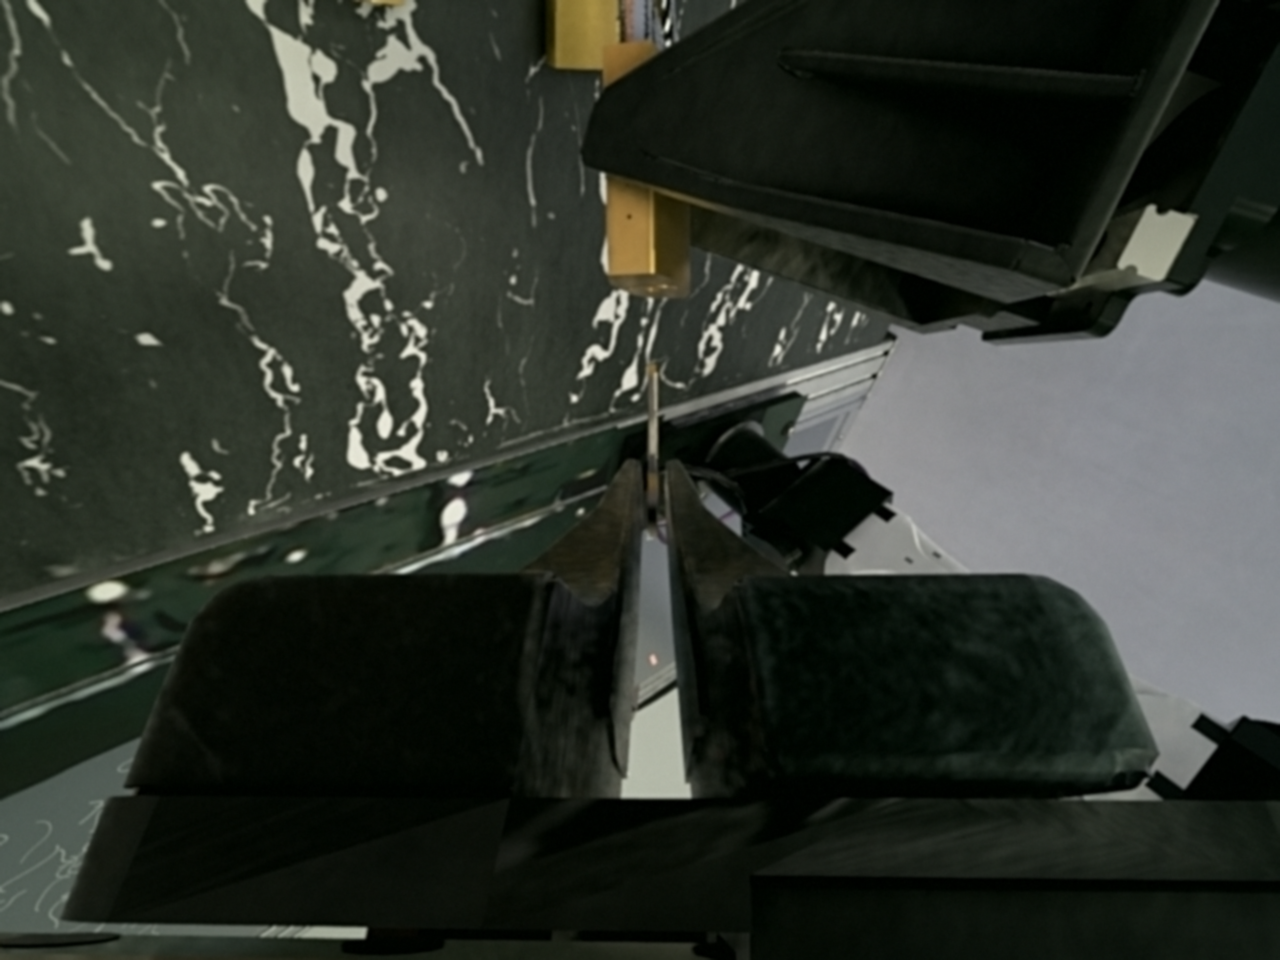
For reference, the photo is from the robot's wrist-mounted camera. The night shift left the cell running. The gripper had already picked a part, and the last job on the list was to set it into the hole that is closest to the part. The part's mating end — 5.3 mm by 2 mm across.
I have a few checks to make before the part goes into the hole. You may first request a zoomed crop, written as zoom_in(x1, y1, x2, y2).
zoom_in(510, 260, 800, 550)
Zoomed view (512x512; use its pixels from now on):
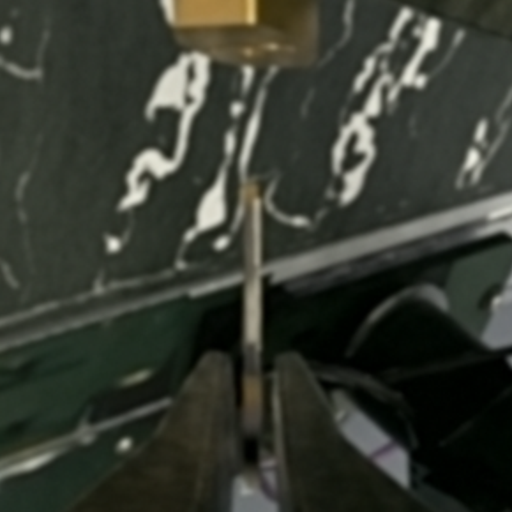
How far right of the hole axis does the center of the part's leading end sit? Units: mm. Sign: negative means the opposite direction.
-0.4
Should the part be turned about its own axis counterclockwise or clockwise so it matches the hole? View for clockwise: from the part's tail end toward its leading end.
Counterclockwise
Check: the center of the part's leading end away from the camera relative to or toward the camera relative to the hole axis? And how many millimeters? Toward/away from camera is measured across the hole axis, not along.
Away, 0.3 mm
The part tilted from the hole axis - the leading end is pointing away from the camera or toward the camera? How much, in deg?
0 deg
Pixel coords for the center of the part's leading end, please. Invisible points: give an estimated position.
(250, 184)
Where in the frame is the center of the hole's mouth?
(252, 52)
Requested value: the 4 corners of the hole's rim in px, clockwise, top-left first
(238, 49), (256, 49), (265, 54), (247, 54)
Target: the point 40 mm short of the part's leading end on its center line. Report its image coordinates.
(252, 475)
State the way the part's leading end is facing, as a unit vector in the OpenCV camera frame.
[-0.01, -0.98, -0.21]
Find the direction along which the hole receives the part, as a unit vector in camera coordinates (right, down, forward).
[-0.02, -0.98, -0.21]
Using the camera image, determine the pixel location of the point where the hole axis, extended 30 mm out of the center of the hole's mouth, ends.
(254, 285)
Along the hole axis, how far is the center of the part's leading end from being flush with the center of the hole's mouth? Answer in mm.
16.7 mm
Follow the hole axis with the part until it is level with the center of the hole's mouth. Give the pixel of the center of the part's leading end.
(249, 52)
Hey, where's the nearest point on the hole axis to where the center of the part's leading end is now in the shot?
(253, 184)
